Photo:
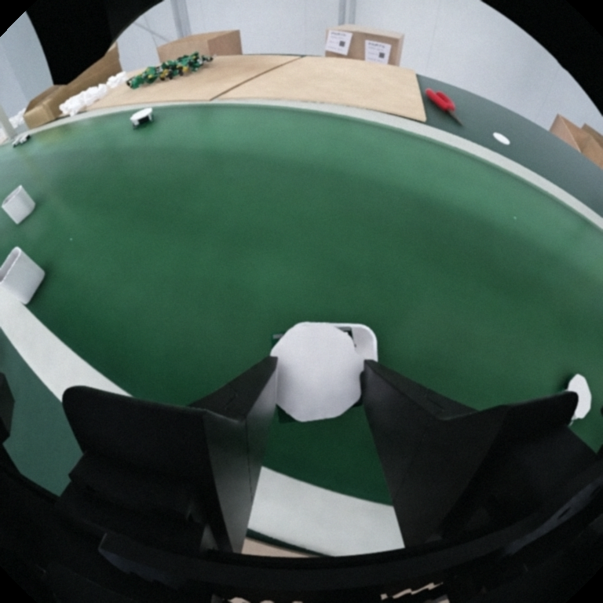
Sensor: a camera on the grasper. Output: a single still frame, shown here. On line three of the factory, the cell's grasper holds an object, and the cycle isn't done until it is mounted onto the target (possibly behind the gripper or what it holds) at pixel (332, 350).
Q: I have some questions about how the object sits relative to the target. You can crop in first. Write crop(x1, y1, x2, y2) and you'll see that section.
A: crop(210, 250, 460, 500)
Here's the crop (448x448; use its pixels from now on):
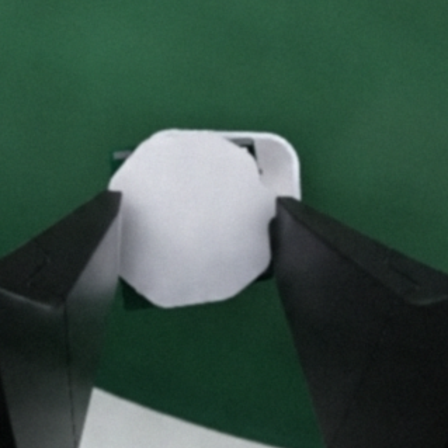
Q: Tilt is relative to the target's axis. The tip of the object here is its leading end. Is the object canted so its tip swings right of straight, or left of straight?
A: Left
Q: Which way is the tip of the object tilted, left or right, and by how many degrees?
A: Left, 6.5 degrees
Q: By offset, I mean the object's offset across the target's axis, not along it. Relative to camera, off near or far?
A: Near
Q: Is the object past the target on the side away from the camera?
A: No
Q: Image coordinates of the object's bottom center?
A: (191, 221)
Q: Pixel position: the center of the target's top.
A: (219, 179)
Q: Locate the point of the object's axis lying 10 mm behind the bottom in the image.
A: (197, 216)
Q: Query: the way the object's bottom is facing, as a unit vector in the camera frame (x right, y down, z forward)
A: [-0.08, 0.36, 0.93]
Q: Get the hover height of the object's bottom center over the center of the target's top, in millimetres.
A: 7.4
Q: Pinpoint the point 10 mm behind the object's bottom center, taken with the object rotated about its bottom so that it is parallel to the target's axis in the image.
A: (193, 211)
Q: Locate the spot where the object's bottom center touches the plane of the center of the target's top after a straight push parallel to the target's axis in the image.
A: (190, 227)
